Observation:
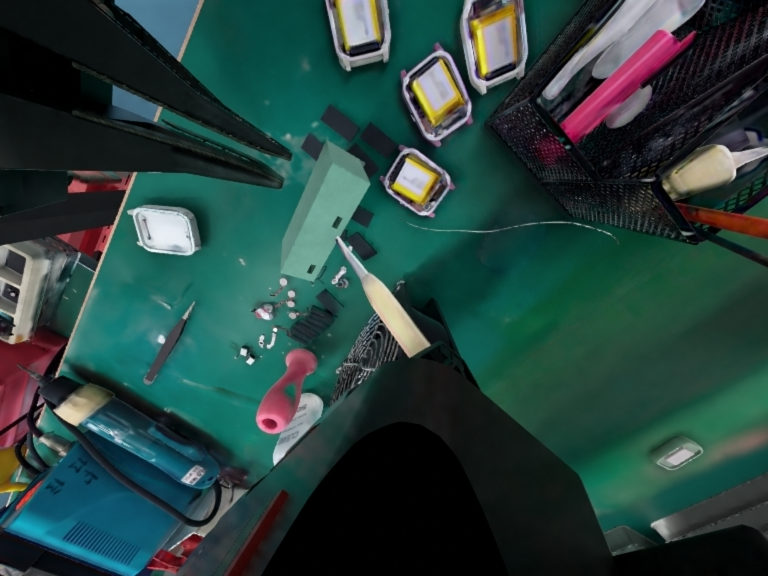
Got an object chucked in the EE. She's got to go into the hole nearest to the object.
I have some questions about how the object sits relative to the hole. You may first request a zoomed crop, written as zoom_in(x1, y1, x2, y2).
zoom_in(300, 190, 400, 290)
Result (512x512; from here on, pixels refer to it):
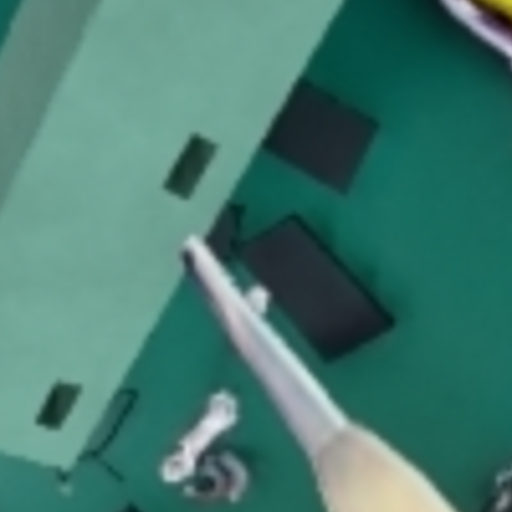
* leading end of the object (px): (187, 245)
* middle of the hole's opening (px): (190, 167)
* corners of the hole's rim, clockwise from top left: (191, 132), (219, 145), (188, 200), (161, 189)
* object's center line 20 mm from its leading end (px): (280, 372)
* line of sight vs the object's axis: 48.7°
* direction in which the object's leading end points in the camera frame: [-0.54, -0.71, 0.44]
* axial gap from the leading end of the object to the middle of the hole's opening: 4.6 mm
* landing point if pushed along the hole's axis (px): (183, 221)

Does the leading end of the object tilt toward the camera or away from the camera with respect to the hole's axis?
toward

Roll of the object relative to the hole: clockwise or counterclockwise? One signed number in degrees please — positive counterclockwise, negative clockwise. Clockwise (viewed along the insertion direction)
-7.0

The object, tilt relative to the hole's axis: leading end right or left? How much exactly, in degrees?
19.4° left

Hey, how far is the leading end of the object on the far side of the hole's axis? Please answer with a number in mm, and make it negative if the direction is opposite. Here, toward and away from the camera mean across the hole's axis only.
6.4

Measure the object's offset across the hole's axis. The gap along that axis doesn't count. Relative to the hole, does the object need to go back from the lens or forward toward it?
Forward toward the lens, 6.4 mm.

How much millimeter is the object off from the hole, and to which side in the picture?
1.8 mm to the left

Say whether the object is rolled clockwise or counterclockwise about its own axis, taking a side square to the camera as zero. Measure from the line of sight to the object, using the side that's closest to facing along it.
counterclockwise
